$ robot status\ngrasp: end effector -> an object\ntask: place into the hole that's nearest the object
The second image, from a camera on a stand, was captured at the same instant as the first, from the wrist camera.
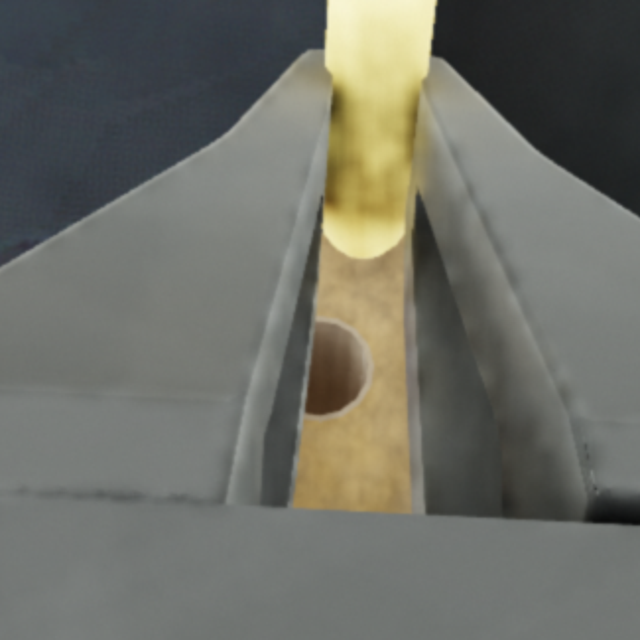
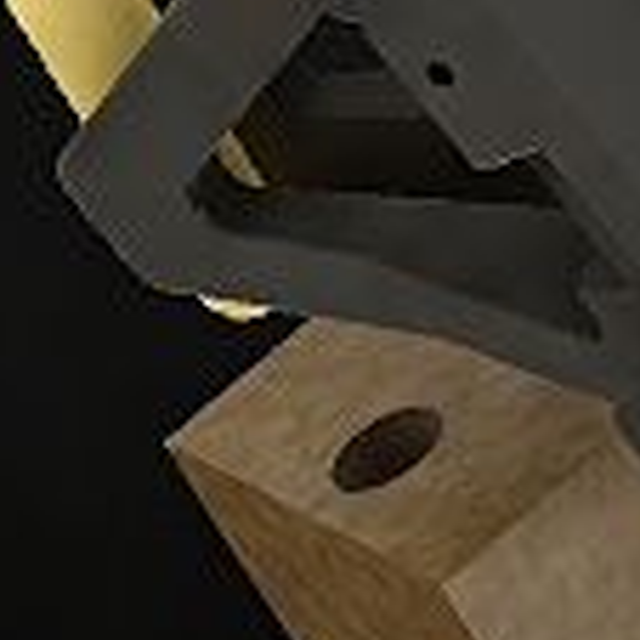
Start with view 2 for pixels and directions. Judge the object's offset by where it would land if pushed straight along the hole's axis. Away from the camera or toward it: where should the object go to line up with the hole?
Toward it

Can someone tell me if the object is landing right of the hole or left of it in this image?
It's landing left of it.

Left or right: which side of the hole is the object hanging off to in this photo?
left

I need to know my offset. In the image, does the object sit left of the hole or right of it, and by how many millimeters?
Left of it, 1.6 mm
